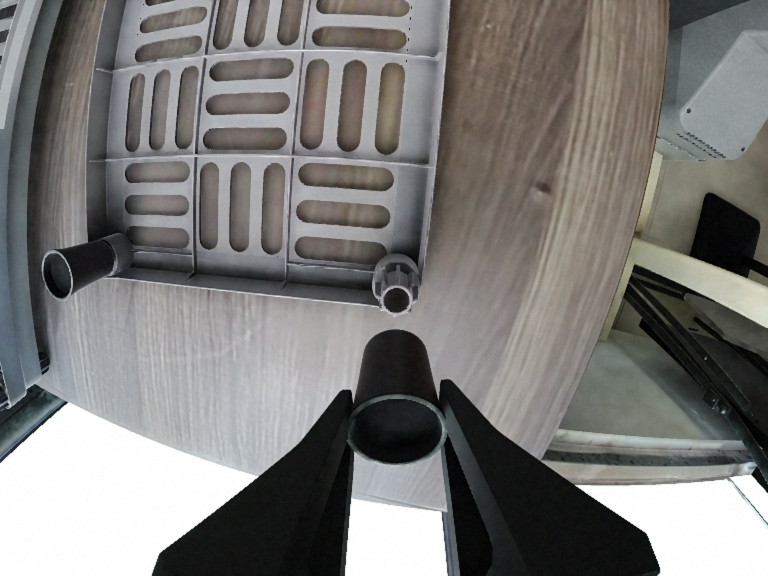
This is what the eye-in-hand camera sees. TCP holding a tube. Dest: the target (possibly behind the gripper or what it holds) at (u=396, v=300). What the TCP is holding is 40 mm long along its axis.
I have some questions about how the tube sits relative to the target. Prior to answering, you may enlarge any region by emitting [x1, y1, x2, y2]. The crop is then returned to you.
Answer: [250, 220, 510, 480]
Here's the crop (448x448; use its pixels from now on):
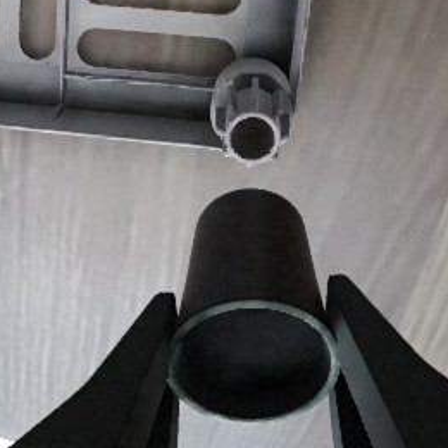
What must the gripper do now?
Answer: Tilt the tube's back end 5 degrees nearer to the camera, pivoting on its leading end. Move the tube 8.4 mm nearer to the camera. Then push it straight on.
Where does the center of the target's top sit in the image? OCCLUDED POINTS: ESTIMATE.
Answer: [252, 138]
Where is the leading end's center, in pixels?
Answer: [250, 232]
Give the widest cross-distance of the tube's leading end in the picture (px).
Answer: 109 px
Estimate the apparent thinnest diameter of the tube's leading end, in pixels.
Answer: 92 px
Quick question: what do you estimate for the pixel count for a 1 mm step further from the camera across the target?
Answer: 3.8
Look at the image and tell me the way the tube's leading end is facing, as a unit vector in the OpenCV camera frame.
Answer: [0.02, -0.38, 0.92]
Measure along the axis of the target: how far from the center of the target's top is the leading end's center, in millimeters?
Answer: 35.7 mm
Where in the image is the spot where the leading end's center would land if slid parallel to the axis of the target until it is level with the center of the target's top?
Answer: [250, 169]
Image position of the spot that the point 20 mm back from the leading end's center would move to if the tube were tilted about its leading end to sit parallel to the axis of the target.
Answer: [250, 283]
